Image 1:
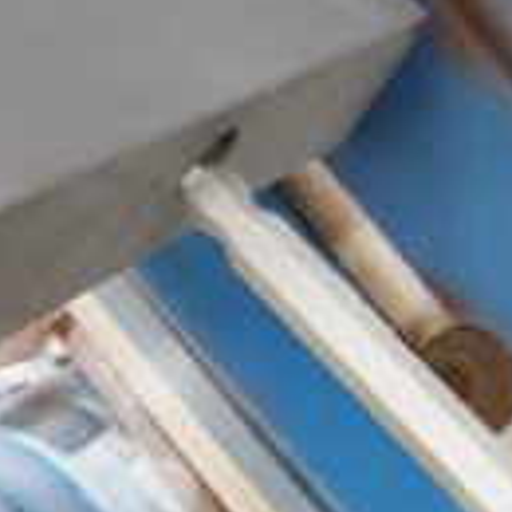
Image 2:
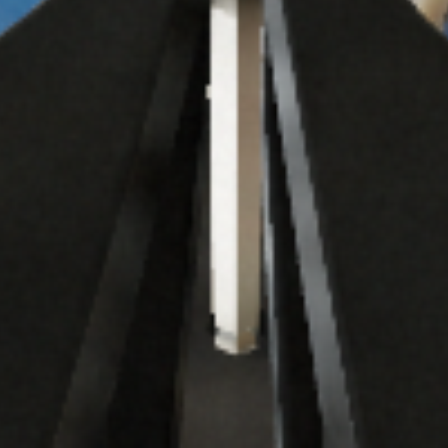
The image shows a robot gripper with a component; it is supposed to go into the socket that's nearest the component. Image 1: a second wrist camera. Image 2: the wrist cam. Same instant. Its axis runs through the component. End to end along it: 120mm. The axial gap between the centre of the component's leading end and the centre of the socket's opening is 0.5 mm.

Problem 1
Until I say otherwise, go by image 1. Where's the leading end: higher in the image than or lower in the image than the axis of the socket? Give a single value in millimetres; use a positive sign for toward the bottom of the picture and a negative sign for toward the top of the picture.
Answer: 2.0
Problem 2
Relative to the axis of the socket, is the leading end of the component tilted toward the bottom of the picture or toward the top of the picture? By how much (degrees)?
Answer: 4 degrees up
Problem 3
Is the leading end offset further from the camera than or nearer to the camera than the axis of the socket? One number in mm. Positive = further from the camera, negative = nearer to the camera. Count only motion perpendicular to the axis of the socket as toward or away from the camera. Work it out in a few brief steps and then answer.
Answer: Image 1: leading end at (193, 177), socket at (210, 160)
Image 2: leading end at (237, 341), socket at (236, 321)
Let g be the gap along the axis, d the offset away from image 1's camera, and s the offset downward in image 1
s ≈ 2.0 mm
In image 1 it looks -0.1 mm out along the axis: 0.97 g + 0.23 d = -0.1
In image 2 it looks 0.1 mm across the axis (right is positive): 0.56 d + 0.83 s = 0.1
Solving: g = 0.6 mm, d = -2.8 mm
Final answer: -2.8
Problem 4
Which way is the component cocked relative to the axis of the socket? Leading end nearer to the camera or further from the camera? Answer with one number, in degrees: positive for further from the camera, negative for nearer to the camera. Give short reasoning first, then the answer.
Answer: If it were straight, the component would be seen about 77° from end-on
It's seen about 70° from end-on
Its rear end leans 77 - 70 = 7° nearer to the camera, so its leading end points further from the camera
Final answer: 7
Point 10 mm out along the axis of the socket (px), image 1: (300, 237)
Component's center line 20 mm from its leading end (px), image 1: (361, 350)
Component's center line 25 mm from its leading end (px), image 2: (236, 243)
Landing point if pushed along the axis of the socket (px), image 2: (236, 344)
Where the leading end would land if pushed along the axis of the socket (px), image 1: (189, 172)
